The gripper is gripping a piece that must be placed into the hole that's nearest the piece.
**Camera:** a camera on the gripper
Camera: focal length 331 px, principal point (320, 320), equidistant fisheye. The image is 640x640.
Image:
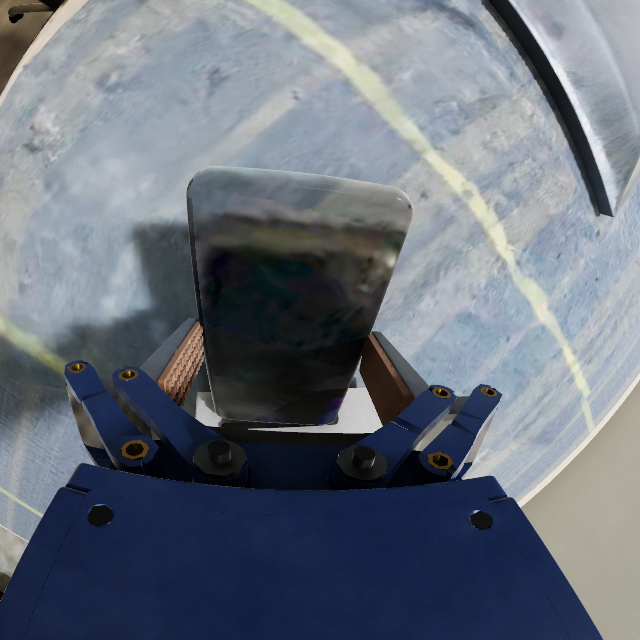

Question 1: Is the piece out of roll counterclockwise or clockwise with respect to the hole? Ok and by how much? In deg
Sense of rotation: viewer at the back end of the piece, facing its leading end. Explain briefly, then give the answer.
Across its leading end, its midline runs from (222, 414) to (327, 420)
Matched to the hole, that would run from (222, 418) to (327, 415)
So it's rolled about 6° clockwise
So: 6° clockwise

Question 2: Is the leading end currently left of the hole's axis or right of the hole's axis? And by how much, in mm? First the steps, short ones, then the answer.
Leading end at (275, 418), hole at (278, 418)
Gap along the axis ≈ 1.4 mm
Pushed straight in, it lands at (275, 418)
Its miss has a component of 3.2 px left
Scale that way ≈ 1.51 px/mm
Offset = 3.2 / 1.51 = 2.1 mm
So: 2.1 mm left

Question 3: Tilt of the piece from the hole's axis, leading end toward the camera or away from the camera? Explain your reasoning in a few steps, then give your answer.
If it were straight, the piece would be seen about 24° from end-on
It's seen about 28° from end-on
Its back end leans 28 - 24 = 4° away from the camera, so its leading end points toward the camera
So: toward

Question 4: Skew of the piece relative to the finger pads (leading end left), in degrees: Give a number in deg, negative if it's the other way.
0
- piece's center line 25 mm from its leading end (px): (277, 398)
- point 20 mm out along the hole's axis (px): (280, 405)
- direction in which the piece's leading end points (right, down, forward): [-0.15, 0.70, 0.70]
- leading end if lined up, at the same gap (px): (278, 417)
